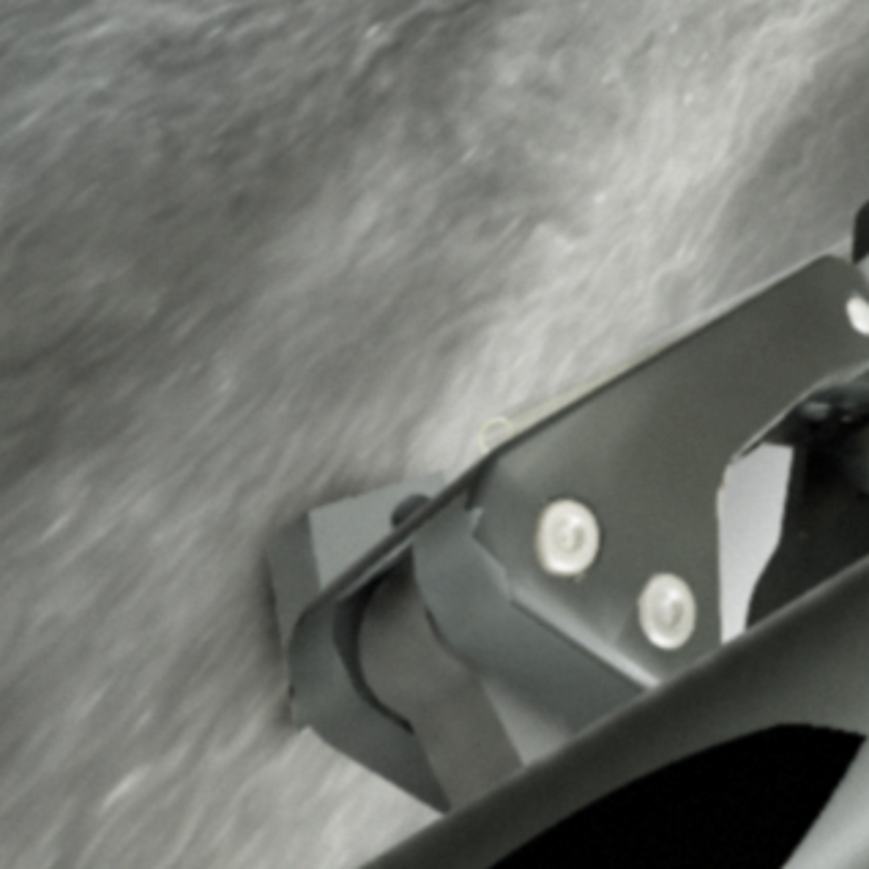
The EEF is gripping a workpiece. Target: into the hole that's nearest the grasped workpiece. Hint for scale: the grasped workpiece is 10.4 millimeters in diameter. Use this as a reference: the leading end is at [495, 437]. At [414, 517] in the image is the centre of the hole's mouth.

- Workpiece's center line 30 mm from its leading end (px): [549, 411]
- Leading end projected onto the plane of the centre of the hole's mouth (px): [438, 485]
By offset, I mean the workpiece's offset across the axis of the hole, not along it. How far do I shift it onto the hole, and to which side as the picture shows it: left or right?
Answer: 2.7 mm to the left
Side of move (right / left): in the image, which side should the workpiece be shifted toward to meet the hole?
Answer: Left
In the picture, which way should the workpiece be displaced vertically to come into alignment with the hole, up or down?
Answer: Down
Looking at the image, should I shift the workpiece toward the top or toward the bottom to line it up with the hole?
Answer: Shift it toward the bottom of the image.
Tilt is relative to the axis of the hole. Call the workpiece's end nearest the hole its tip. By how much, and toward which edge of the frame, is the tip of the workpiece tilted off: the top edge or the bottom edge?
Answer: 9° toward the top edge
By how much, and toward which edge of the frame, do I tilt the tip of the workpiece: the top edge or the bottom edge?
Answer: 9° toward the bottom edge
